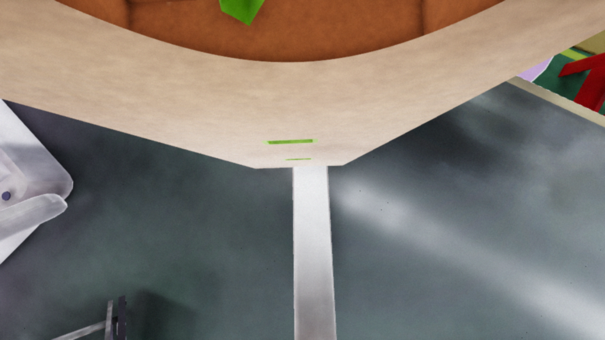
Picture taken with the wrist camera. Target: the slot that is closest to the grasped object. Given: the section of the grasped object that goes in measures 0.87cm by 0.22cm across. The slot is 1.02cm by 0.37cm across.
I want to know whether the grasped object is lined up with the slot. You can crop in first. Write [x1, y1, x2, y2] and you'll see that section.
[210, 80, 460, 330]
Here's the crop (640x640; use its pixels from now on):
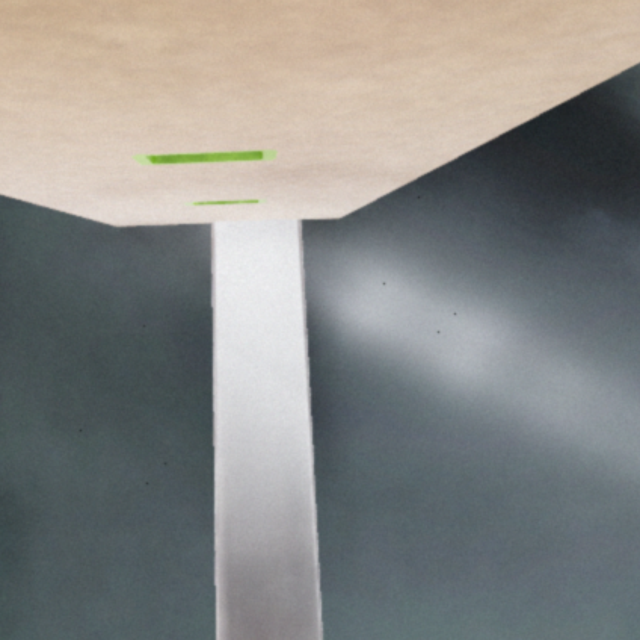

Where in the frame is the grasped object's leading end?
(256, 221)

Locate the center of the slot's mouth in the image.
(205, 157)

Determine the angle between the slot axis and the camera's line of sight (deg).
78

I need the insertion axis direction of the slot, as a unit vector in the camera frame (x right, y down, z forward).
[-0.03, -1.00, 0.07]

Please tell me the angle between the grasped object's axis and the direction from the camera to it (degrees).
82

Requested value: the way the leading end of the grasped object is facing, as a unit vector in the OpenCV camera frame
[-0.02, -0.99, 0.12]

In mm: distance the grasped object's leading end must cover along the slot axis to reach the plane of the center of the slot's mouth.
5.5 mm

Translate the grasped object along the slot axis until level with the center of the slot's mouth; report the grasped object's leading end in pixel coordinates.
(254, 164)

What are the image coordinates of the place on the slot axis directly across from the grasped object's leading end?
(207, 219)

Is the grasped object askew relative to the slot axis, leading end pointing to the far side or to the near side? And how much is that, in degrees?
3° to the far side

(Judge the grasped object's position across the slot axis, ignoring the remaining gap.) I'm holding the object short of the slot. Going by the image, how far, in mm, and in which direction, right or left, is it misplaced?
4.4 mm, right

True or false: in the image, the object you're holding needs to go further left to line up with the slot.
True

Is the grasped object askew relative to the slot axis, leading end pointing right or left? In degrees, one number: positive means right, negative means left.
1

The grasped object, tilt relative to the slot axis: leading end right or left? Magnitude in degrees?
1° right

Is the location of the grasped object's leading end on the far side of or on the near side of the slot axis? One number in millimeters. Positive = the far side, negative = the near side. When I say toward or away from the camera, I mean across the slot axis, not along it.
3.7

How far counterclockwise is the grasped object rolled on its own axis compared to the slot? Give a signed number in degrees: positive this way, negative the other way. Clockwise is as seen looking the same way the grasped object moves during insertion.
2
